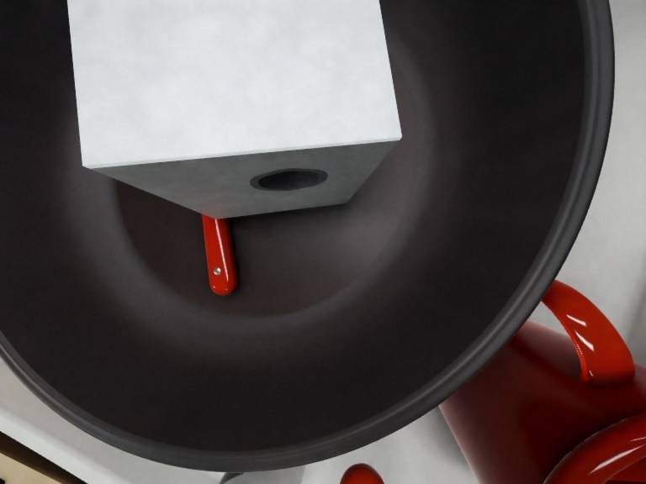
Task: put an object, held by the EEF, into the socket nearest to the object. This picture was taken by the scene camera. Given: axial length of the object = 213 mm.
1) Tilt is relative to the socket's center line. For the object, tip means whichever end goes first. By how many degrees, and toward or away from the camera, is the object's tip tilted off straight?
15 degrees, away from the camera.

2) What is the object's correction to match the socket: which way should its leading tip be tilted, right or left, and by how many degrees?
Left, 3 degrees

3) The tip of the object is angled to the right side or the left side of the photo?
It is angled to the right side.

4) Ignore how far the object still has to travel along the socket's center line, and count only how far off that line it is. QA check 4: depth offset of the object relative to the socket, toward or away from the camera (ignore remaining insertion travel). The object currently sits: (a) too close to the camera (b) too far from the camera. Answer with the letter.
a

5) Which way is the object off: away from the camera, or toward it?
toward

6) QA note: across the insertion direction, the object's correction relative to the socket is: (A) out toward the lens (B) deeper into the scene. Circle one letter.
B

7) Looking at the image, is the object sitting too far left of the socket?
No
